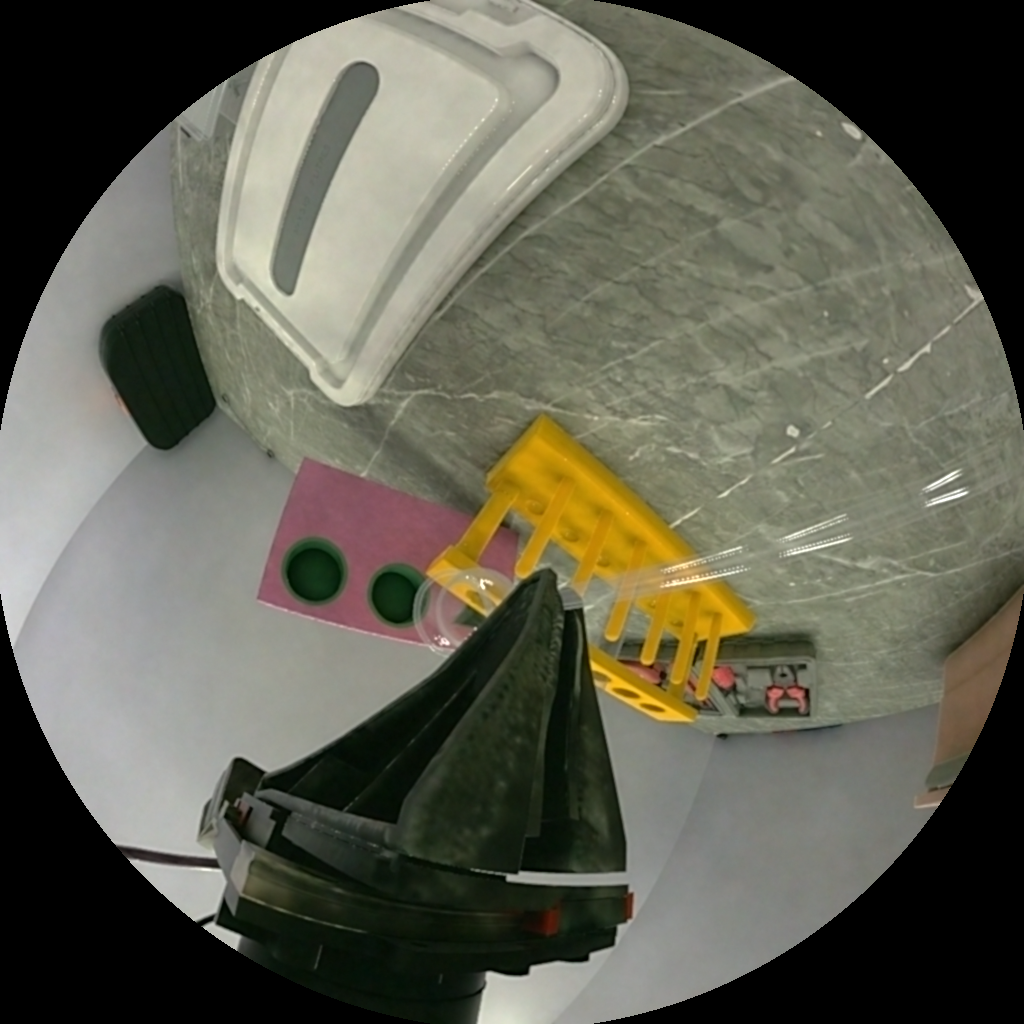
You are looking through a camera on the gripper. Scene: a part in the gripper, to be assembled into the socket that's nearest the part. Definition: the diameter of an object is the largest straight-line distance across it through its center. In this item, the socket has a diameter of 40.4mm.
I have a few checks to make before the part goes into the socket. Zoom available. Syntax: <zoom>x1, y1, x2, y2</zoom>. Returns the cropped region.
<zoom>270, 290, 790, 810</zoom>
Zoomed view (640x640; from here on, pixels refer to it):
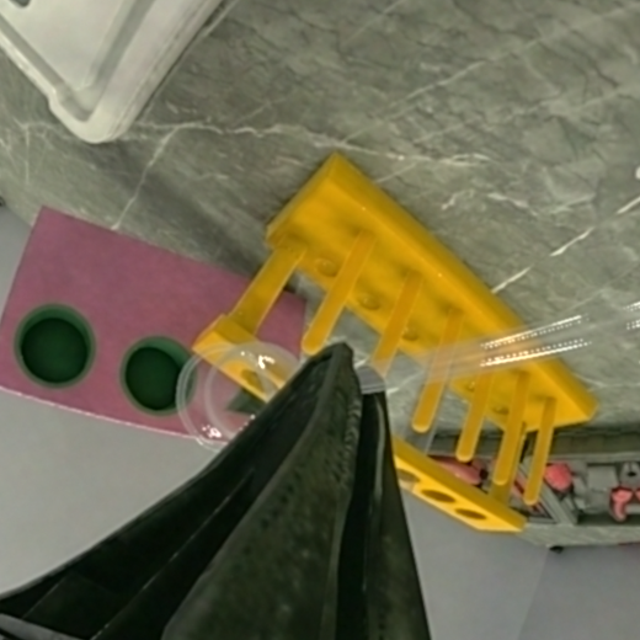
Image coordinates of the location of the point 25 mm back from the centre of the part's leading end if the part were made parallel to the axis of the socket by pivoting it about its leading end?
[261, 394]
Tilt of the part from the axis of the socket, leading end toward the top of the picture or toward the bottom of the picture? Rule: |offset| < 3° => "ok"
ok
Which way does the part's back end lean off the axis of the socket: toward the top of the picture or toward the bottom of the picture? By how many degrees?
Up, 1°
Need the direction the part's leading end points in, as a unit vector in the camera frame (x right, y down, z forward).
[-0.63, 0.29, 0.72]
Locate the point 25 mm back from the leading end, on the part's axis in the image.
[270, 393]
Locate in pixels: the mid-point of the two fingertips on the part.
[317, 379]
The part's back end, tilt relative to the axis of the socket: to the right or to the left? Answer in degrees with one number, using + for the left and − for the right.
-7
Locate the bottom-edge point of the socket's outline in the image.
[157, 411]
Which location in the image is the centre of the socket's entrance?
[159, 375]
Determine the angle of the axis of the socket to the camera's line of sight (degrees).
15°
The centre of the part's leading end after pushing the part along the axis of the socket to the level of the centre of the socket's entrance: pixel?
[151, 405]
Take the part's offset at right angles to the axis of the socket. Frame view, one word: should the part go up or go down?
up
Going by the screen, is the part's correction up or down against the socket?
The correction is up on the screen.
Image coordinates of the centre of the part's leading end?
[226, 398]
